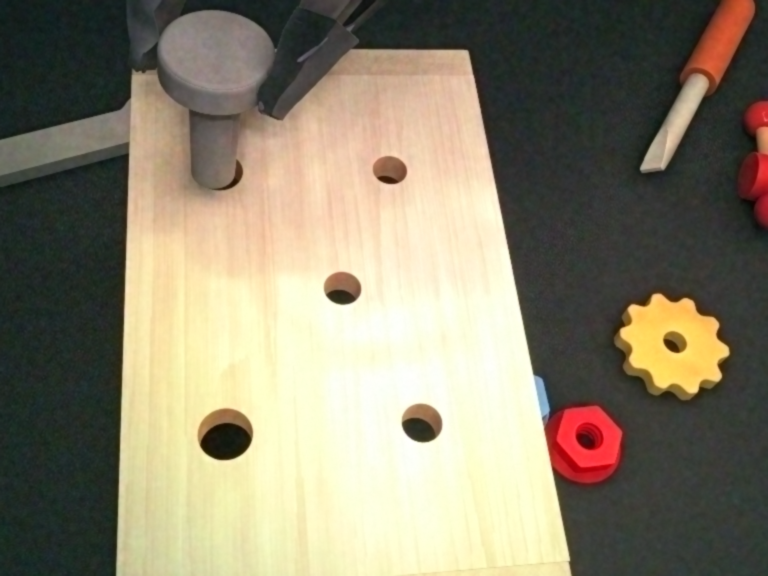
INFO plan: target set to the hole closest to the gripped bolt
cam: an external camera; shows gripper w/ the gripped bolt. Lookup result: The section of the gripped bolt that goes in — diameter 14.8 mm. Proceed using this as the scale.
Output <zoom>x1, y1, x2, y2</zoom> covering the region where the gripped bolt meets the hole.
<zoom>140, 50, 330, 240</zoom>
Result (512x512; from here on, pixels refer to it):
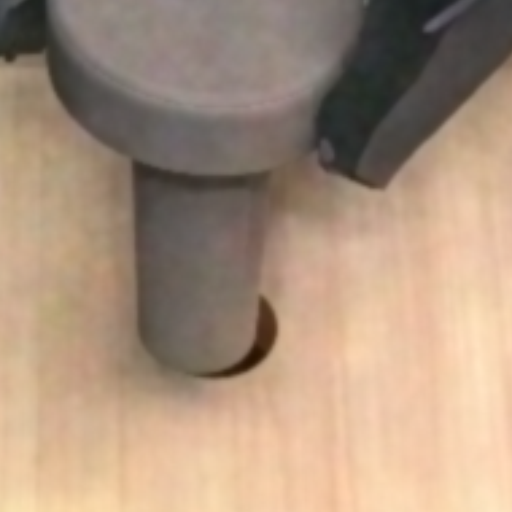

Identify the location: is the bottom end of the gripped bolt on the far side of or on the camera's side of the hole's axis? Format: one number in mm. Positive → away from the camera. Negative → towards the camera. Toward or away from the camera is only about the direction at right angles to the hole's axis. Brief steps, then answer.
Bottom at (196, 330), hole at (214, 327)
Gap along the axis ≈ 4.4 mm
Pushed straight in, it lands at (198, 351)
Its miss has a component of 23.2 px towards the camera
Scale that way ≈ 6.48 px/mm
Offset = 23.2 / 6.48 = 3.6 mm
=> -3.6

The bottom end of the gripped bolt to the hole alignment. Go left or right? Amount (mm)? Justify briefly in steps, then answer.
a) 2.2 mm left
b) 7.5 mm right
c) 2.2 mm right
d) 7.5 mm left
Bottom at (196, 330), hole at (214, 327)
Gap along the axis ≈ 4.4 mm
Pushed straight in, it lands at (198, 351)
Its miss has a component of 18.0 px left
Scale that way ≈ 8.05 px/mm
Offset = 18.0 / 8.05 = 2.2 mm
=> c
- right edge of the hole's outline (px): (277, 324)
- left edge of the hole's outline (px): (151, 330)
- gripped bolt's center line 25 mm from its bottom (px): (201, 190)
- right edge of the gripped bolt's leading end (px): (255, 330)
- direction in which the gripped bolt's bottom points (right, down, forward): [-0.17, 0.55, 0.82]
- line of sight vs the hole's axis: 36 degrees
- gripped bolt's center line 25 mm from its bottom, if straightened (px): (188, 202)
